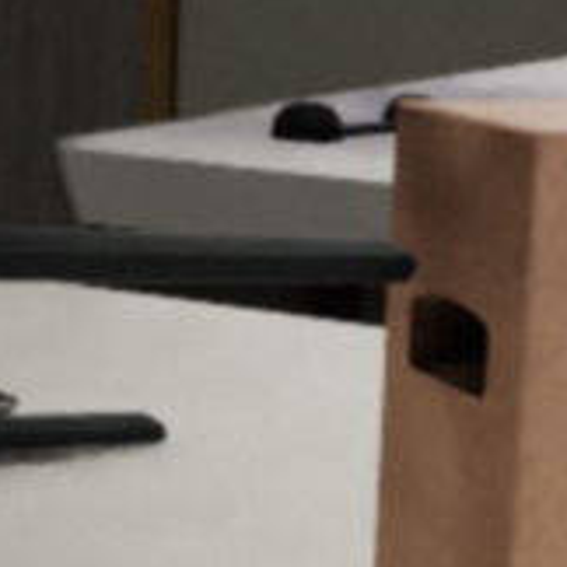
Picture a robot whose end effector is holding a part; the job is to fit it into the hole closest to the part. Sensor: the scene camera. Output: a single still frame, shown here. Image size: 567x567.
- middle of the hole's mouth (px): (447,341)
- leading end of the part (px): (402,258)
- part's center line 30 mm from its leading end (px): (140,252)
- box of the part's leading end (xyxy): [384, 238, 421, 282]
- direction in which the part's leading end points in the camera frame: [0.88, 0.00, 0.48]
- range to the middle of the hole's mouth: 20.8 cm
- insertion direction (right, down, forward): [0.84, -0.07, 0.53]
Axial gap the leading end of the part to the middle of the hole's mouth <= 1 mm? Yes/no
no
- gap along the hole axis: 4 mm
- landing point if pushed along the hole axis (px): (436,257)
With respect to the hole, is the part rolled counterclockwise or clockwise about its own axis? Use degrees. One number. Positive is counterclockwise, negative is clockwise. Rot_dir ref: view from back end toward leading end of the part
-1
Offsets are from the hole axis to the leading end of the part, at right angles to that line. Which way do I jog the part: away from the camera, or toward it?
toward
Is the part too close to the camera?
No.
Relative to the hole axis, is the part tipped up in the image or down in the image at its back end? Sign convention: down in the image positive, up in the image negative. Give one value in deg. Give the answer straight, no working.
-4
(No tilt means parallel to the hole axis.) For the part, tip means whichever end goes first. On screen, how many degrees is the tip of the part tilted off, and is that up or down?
4°, down
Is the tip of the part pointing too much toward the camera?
Yes
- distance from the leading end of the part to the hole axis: 10 mm
